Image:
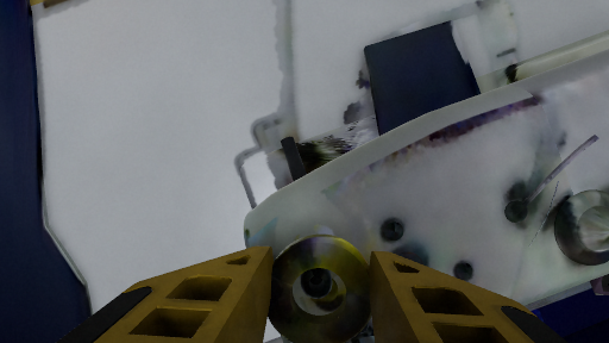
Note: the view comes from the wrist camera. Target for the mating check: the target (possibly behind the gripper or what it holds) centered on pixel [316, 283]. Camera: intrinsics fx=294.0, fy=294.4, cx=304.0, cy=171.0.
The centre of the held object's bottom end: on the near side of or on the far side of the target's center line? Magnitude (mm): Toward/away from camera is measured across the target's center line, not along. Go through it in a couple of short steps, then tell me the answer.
Leading end at [318, 287], target at [316, 283]
Gap along the axis ≈ 4.2 mm
Pushed straight on, it lands at [317, 282]
Its miss has a component of 0.6 px to the near side
Scale that way ≈ 2.88 px/mm
Offset = 0.6 / 2.88 = 0.2 mm
Final answer: 0.2 mm to the near side

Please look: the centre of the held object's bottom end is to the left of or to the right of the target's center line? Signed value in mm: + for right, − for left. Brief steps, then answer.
Leading end at [318, 287], target at [316, 283]
Gap along the axis ≈ 4.2 mm
Pushed straight on, it lands at [317, 282]
Its miss has a component of 0.4 px right
Scale that way ≈ 2.9 px/mm
Offset = 0.4 / 2.9 = 0.1 mm
Final answer: 0.1

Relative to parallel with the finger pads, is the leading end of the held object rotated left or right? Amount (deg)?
0 deg

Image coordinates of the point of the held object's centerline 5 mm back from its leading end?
[317, 295]

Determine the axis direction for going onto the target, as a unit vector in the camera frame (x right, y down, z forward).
[-0.01, -0.01, 1.00]

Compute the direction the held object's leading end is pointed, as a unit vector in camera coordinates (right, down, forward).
[0.07, -0.06, 1.00]
